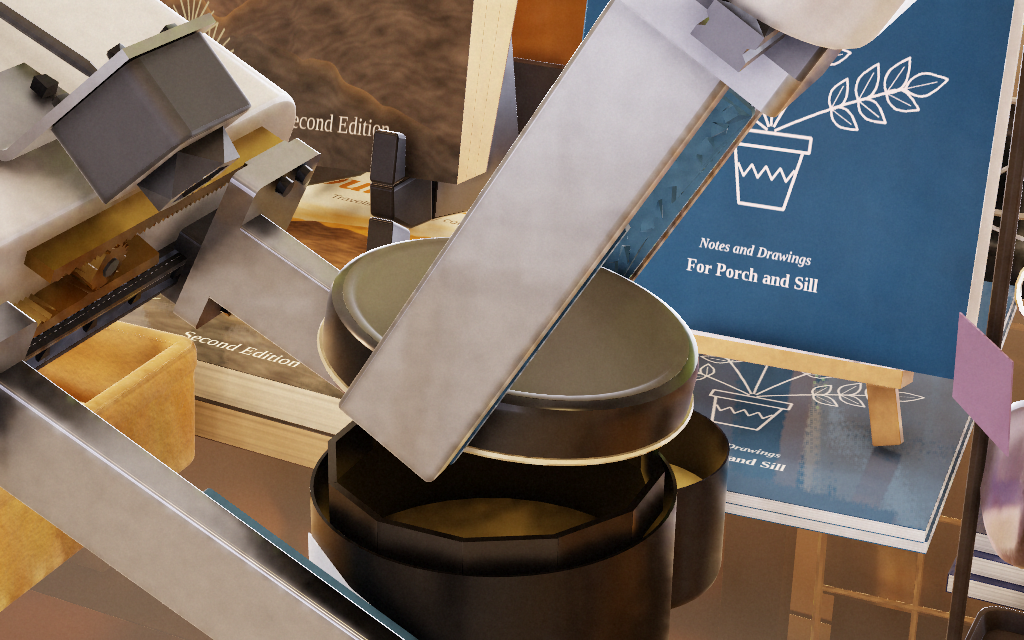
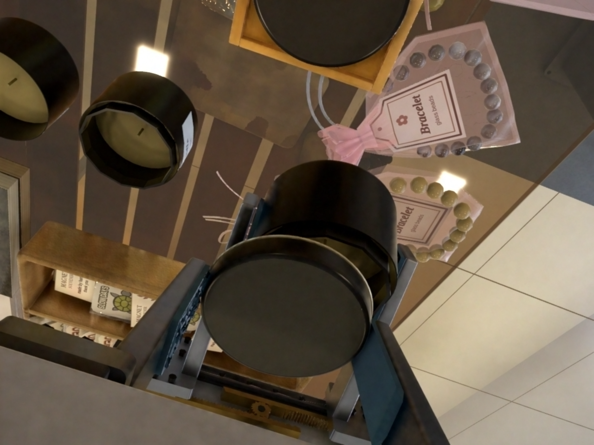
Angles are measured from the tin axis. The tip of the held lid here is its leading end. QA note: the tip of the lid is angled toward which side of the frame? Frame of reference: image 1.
Left

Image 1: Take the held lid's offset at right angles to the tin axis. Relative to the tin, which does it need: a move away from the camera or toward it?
toward

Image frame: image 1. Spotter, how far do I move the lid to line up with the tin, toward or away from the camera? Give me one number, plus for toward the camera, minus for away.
+11 mm

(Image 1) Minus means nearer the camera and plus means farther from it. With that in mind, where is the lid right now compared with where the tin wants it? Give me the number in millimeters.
+11 mm

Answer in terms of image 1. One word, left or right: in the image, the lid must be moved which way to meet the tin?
left

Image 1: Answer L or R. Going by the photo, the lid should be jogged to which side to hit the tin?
L

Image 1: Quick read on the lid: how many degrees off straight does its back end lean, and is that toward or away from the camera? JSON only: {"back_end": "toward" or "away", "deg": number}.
{"back_end": "toward", "deg": 2}
